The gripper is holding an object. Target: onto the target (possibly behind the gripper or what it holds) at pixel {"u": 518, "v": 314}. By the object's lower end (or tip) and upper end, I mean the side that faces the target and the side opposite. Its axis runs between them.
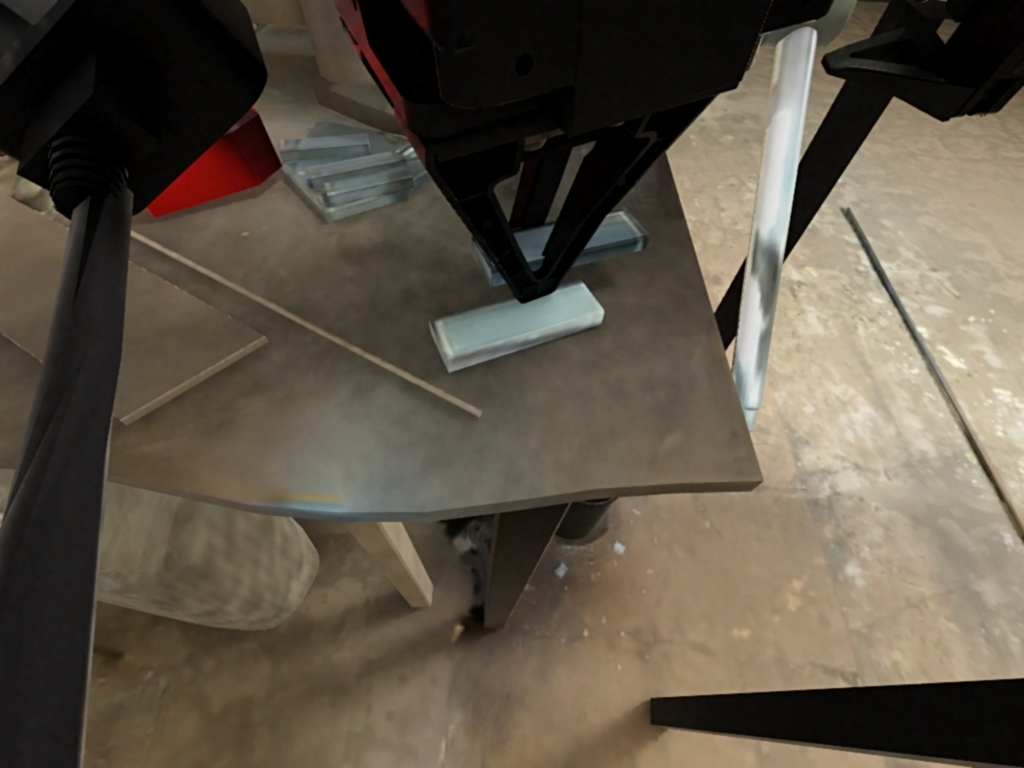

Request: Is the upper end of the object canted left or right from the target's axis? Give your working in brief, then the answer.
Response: Lower end at (560, 250)
10 mm back along its center line: (565, 227)
If it were straight, that would be at (563, 226)
The difference has a component of 2.3 px right
At about 2.93 px/mm, that's 2.3 / 2.93 = 0.8 mm
Its upper end leans asin(0.8 / 10) = 5° that way, so its lower end points left
=> Right

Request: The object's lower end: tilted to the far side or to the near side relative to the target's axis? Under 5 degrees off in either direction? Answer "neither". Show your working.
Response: Lower end at (560, 250)
10 mm back along its center line: (565, 227)
If it were straight, that would be at (563, 226)
The difference has a component of 0.3 px to the near side
At about 1.75 px/mm, that's 0.3 / 1.75 = 0.2 mm
Its upper end leans asin(0.2 / 10) = 1° that way, so its lower end points to the far side
=> neither

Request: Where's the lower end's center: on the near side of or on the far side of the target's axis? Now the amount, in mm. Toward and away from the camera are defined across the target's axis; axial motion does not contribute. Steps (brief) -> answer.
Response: Lower end at (560, 250), target at (518, 314)
Gap along the axis ≈ 9.8 mm
Pushed straight on, it lands at (556, 272)
Its miss has a component of 46.3 px to the far side
Scale that way ≈ 1.9 px/mm
Offset = 46.3 / 1.9 = 24.4 mm
=> 24.4 mm to the far side
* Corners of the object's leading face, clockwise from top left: (469, 251), (618, 220), (644, 250), (490, 287)
